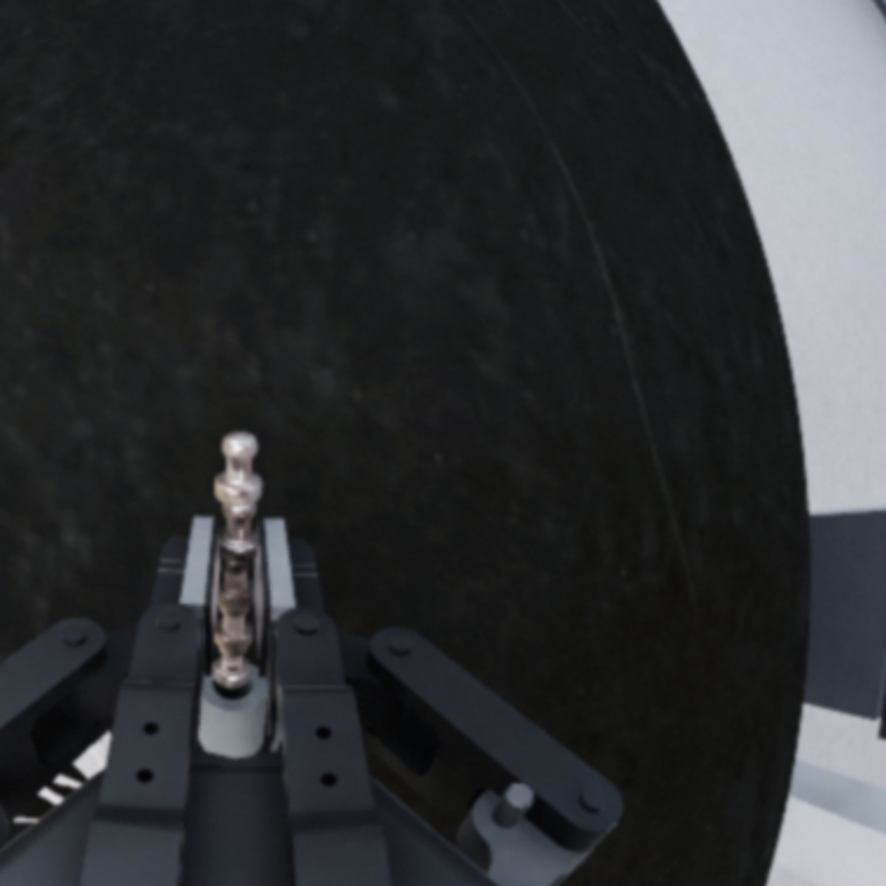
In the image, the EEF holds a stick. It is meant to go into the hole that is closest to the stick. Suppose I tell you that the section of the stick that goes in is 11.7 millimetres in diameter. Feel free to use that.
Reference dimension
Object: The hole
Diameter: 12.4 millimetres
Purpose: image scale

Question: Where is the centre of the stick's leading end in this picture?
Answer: [231, 676]
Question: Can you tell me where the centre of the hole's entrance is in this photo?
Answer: [232, 684]
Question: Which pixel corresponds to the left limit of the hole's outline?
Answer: [212, 683]
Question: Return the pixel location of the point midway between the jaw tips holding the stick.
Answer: [237, 562]
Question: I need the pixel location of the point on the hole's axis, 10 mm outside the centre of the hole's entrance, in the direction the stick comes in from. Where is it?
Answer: [233, 662]
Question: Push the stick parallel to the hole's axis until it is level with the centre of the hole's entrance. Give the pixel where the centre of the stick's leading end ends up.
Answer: [231, 680]
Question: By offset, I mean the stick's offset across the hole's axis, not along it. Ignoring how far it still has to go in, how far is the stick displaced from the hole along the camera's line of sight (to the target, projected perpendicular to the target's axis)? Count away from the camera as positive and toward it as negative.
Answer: +1.7 mm
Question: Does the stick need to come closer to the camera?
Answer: Yes.
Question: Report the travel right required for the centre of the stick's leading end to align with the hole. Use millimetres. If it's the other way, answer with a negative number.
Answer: 0.3
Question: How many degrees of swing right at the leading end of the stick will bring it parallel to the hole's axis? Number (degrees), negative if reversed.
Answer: 0
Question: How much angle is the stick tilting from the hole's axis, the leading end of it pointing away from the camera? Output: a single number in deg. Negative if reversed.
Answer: -1
